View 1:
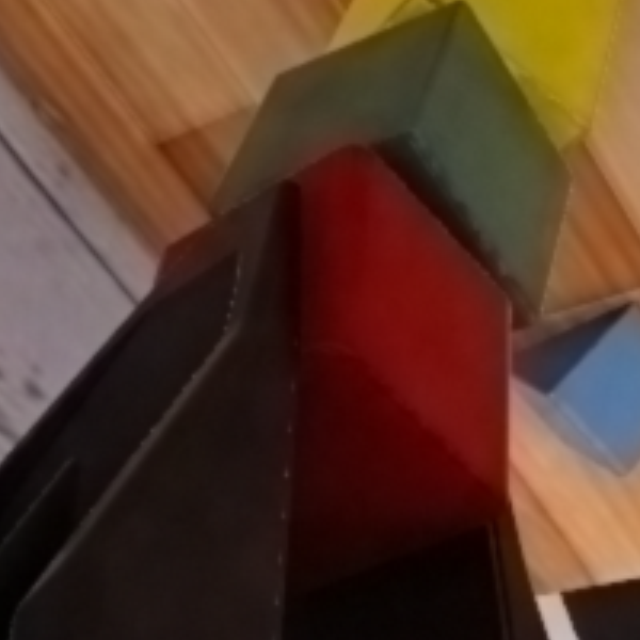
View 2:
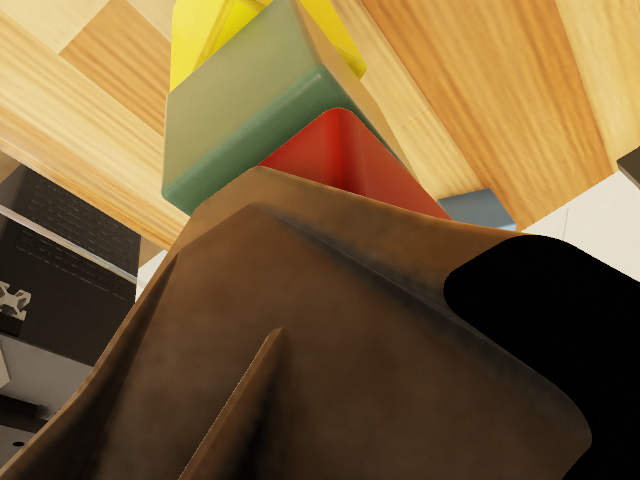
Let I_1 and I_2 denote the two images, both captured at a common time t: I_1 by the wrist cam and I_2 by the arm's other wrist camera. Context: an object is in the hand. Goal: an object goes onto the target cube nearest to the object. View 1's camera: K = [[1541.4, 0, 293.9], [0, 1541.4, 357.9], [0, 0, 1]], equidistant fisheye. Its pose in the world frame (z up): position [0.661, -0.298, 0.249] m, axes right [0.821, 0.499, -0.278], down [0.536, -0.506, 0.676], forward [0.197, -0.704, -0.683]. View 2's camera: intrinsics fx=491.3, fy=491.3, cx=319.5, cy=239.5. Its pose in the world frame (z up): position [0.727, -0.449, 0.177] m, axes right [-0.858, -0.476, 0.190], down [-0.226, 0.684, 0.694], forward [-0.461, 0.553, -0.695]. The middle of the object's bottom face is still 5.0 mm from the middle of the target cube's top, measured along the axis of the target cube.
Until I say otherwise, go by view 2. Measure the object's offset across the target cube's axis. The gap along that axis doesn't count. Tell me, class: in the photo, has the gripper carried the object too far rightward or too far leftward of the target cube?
It has carried it too far rightward.
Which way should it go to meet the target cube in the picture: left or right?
Left
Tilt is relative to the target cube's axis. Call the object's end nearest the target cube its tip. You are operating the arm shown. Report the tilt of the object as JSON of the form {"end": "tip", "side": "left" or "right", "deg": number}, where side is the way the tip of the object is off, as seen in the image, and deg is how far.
{"end": "tip", "side": "right", "deg": 9.9}
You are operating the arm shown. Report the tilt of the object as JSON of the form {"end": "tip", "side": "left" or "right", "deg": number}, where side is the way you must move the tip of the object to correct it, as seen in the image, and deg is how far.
{"end": "tip", "side": "left", "deg": 9.9}
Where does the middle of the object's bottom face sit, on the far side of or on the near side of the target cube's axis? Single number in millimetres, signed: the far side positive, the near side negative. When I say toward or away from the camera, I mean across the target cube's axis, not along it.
3
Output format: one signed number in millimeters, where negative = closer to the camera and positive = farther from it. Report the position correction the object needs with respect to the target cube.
-3
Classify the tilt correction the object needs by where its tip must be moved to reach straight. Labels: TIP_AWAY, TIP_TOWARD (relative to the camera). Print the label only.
TIP_TOWARD
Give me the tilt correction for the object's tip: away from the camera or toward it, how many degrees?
Toward the camera, 3.3°
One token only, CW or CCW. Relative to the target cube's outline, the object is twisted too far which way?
CCW
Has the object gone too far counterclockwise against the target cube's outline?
Yes
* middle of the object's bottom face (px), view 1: (335, 278)
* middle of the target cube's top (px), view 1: (370, 268)
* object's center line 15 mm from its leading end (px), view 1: (323, 377)
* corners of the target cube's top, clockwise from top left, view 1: (198, 210), (412, 129), (543, 329), (334, 387)
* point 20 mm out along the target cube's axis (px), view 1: (323, 390)
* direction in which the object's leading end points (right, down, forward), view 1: [0.10, -0.72, 0.69]
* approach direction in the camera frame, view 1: [0.28, -0.68, 0.68]
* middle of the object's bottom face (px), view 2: (327, 227)
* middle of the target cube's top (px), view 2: (302, 197)
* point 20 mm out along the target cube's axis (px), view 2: (329, 302)
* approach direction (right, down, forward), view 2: [-0.19, -0.69, 0.69]
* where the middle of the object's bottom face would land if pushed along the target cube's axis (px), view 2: (321, 205)
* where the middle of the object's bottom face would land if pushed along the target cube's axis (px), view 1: (347, 250)
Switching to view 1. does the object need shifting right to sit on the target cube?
yes
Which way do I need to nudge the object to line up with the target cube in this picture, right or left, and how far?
Right, 3 mm
